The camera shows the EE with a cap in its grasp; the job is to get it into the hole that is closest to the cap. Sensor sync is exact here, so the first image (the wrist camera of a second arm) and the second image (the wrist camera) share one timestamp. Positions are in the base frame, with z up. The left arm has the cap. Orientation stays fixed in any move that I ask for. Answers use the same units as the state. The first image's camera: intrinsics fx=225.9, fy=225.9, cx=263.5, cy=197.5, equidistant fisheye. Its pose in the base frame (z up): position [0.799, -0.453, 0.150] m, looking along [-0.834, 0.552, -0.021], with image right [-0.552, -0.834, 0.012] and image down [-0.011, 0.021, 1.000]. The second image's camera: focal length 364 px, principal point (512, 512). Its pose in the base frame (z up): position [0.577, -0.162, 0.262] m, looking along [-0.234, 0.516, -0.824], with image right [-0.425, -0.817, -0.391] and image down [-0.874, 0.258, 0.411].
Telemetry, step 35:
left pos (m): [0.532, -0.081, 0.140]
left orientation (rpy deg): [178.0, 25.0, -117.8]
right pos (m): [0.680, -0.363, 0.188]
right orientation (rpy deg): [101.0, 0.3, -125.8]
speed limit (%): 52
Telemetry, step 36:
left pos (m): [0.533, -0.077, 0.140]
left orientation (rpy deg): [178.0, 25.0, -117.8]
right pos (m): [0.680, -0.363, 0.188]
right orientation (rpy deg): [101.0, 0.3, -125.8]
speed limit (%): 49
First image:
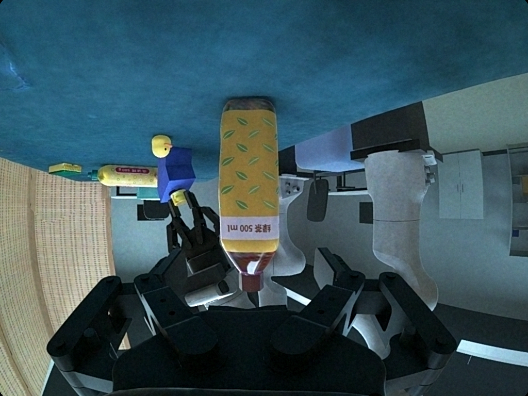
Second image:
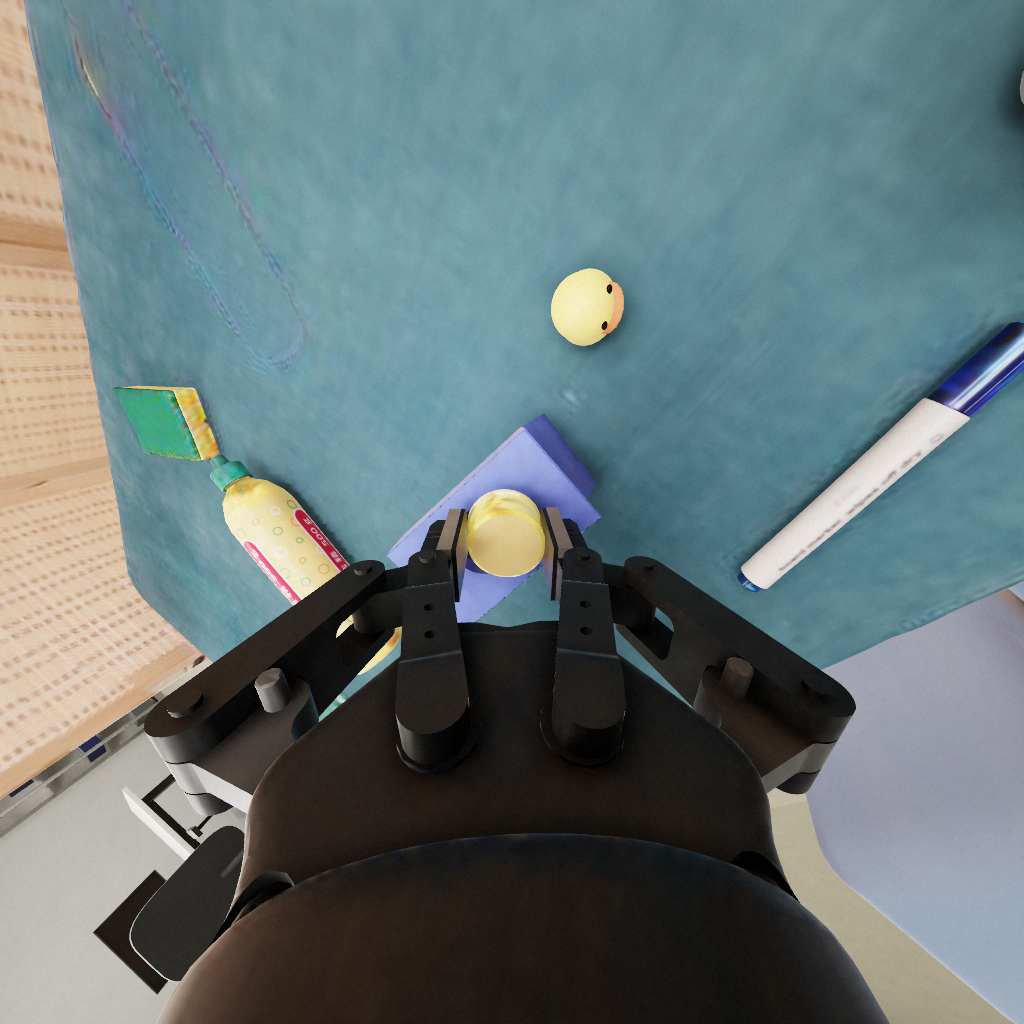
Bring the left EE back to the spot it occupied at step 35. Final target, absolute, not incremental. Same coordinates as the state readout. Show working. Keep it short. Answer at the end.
Now at [0.533, -0.077, 0.140]
Move by [-0.001, -0.004, 0.000]
x: 0.533 - 0.001 = 0.532
y: -0.077 - 0.004 = -0.081
z: 0.140 + 0.000 = 0.140
Answer: [0.532, -0.081, 0.140]
